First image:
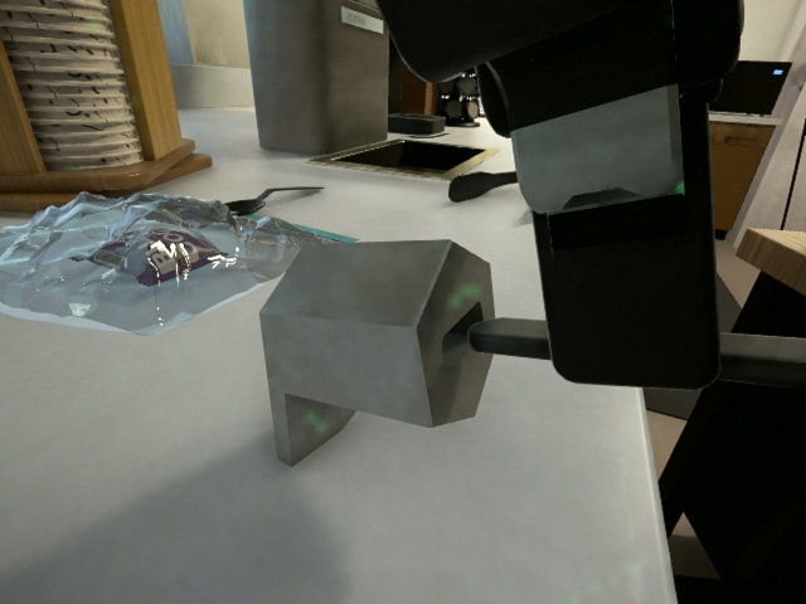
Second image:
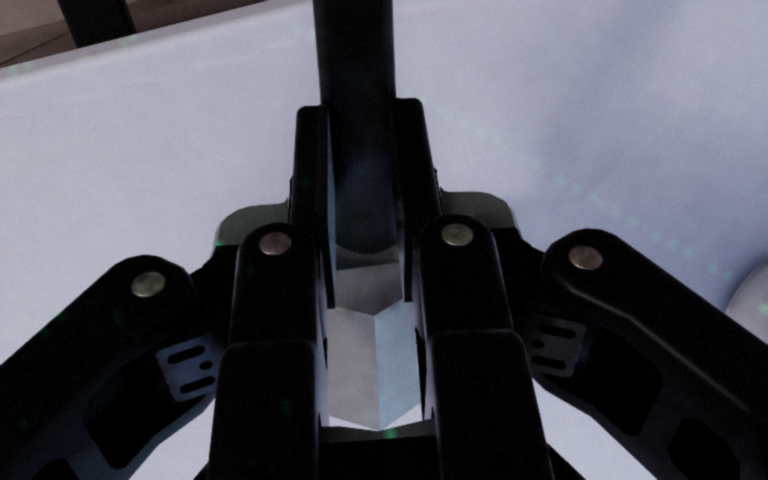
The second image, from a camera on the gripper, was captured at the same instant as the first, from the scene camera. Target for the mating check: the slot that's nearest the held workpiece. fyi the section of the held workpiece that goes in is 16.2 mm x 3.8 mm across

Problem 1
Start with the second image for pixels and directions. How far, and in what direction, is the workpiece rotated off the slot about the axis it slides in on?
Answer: 11 degrees clockwise
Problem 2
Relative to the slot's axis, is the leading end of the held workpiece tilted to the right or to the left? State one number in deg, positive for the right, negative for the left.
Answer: 0
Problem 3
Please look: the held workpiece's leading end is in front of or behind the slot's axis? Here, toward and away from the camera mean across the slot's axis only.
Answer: In front
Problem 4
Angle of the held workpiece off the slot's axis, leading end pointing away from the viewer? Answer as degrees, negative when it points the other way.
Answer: 0
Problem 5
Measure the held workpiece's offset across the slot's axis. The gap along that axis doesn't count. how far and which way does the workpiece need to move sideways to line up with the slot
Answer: 1.5 mm left
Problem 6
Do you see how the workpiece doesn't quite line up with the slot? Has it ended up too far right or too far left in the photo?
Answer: It's ended up too far right.
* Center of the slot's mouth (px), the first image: [464, 335]
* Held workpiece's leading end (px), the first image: [471, 331]
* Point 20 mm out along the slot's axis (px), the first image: [562, 345]
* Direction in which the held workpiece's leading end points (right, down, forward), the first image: [-0.84, -0.04, 0.54]
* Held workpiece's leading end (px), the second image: [366, 252]
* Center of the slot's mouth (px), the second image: [360, 255]
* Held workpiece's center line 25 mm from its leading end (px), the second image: [362, 163]
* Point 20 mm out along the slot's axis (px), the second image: [356, 186]
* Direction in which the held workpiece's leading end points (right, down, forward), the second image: [0.02, 0.78, 0.63]
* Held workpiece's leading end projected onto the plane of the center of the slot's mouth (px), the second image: [367, 259]
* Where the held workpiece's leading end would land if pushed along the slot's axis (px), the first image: [461, 330]
